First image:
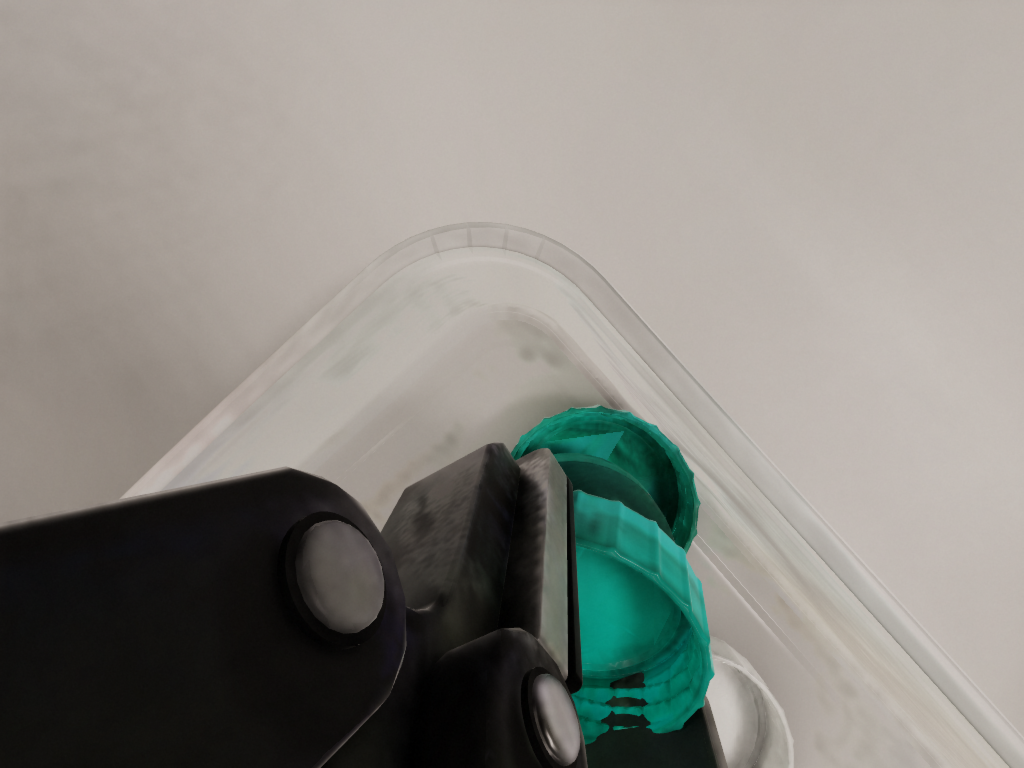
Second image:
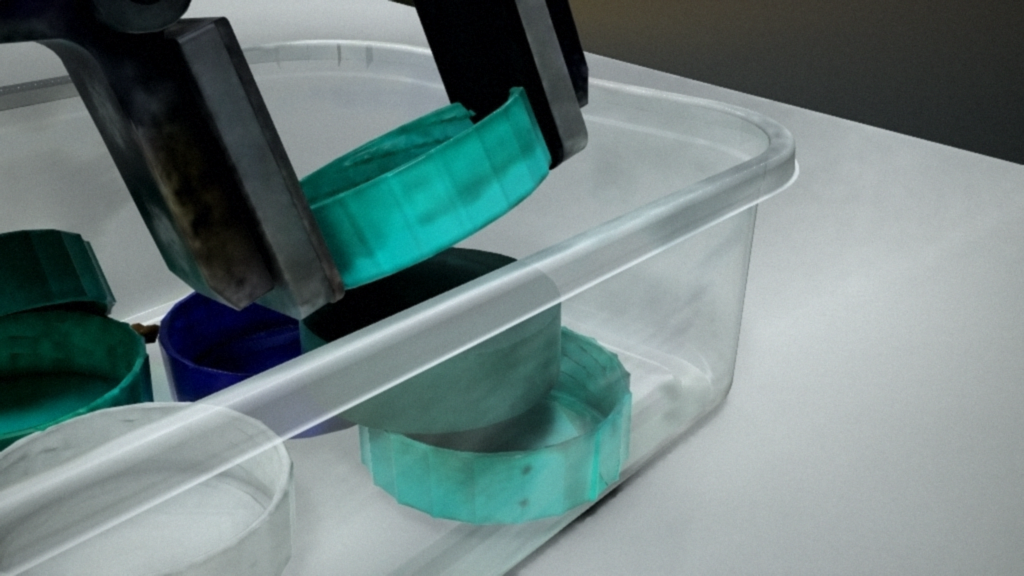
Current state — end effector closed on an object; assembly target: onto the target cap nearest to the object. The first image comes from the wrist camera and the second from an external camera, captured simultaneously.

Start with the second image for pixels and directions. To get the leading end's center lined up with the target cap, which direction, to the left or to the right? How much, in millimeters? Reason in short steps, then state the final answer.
Leading end at [425, 227], target cap at [430, 296]
Gap along the axis ≈ 10.7 mm
Pushed straight on, it lands at [427, 296]
Its miss has a component of 2.6 px to the left
Scale that way ≈ 6.99 px/mm
Offset = 2.6 / 6.99 = 0.4 mm
Answer: Right, 0.4 mm
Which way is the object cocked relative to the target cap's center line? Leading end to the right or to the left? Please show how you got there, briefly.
Leading end at [425, 227]
10 mm back along its center line: [393, 163]
If it were straight, that would be at [423, 159]
The difference has a component of 30.4 px to the left
At about 7.36 px/mm, that's 30.4 / 7.36 = 4.1 mm
Its back end leans asin(4.1 / 10) = 24° that way, so its leading end points to the right
Answer: Right
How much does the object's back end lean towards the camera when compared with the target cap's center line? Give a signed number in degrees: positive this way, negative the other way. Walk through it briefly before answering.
If it were straight, the object would be seen about 69° from end-on
It's seen about 79° from end-on
Its back end leans 79 - 69 = 10° further from the camera, so its leading end points nearer to the camera
Answer: -10
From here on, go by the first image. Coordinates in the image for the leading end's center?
[573, 588]
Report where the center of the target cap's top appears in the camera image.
[572, 564]
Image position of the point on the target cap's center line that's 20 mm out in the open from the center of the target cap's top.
[574, 610]
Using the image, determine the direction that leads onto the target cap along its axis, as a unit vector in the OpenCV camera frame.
[0.10, 0.01, 1.00]
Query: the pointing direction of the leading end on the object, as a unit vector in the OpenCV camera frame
[0.26, -0.39, 0.88]
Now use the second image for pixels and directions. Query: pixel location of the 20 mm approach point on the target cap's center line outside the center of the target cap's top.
[426, 163]
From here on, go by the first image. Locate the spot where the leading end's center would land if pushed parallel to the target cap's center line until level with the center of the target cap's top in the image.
[572, 566]
